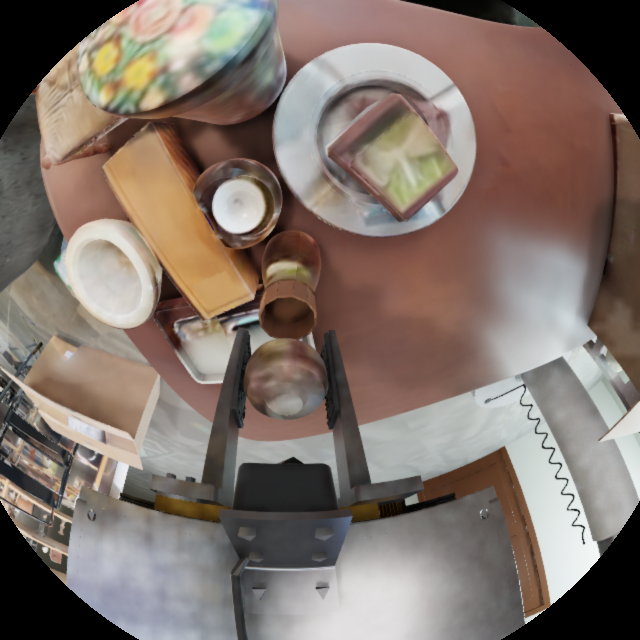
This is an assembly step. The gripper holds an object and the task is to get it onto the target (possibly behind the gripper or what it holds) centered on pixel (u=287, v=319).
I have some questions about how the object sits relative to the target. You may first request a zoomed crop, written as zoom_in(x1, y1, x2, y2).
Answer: zoom_in(170, 240, 400, 470)
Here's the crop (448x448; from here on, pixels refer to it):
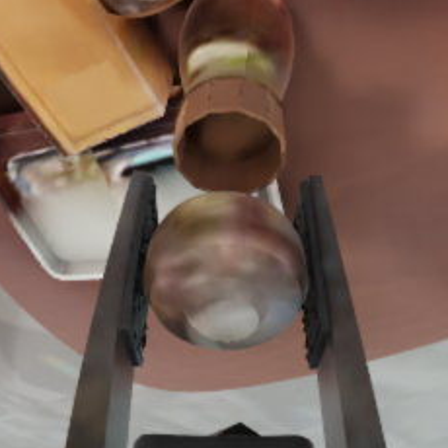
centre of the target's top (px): [229, 155]
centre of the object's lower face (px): [225, 252]
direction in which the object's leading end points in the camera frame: [-0.10, -0.46, 0.88]
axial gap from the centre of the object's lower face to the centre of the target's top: 33.5 mm
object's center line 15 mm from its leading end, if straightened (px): [224, 296]
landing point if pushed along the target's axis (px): [229, 174]

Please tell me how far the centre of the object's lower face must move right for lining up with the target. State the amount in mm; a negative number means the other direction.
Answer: -0.4

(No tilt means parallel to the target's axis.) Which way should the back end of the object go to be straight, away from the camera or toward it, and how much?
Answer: Away from the camera, 11 degrees.

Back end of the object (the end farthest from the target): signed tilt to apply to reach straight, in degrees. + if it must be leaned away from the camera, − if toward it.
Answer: 11°

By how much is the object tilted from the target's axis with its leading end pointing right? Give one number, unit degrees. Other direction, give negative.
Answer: -1

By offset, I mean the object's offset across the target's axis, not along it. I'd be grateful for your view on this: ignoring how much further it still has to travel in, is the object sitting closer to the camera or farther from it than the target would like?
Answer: farther

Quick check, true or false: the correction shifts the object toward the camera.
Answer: True
